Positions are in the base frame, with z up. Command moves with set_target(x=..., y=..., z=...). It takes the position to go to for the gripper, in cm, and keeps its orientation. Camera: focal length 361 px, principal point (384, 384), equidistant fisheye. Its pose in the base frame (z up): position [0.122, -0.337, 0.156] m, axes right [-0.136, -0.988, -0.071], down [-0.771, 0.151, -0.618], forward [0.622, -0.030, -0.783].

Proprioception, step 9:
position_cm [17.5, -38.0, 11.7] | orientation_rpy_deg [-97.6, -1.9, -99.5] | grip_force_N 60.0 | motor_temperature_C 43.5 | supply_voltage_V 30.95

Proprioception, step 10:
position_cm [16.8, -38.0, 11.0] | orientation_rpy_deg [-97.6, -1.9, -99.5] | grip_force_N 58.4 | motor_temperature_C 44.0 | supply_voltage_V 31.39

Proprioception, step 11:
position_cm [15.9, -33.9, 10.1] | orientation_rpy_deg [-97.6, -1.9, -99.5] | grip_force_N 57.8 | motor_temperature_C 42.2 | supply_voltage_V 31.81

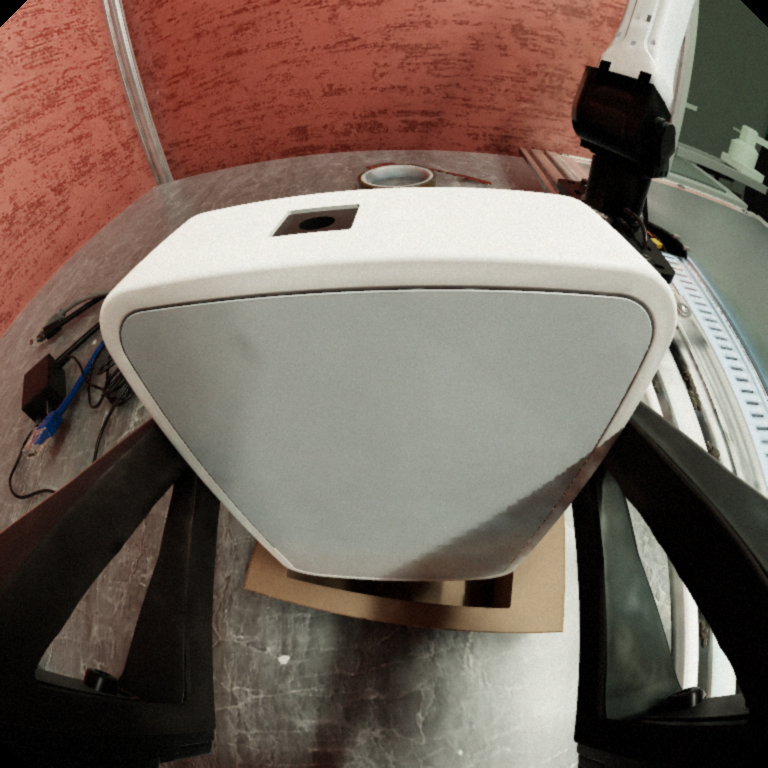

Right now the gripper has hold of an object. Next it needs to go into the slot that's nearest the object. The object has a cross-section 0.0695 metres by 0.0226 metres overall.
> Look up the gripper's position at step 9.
[17.5, -38.0, 11.7]
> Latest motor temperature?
42.2 C
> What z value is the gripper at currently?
10.1
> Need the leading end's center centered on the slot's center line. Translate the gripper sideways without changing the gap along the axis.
set_target(x=15.6, y=-33.9, z=10.1)
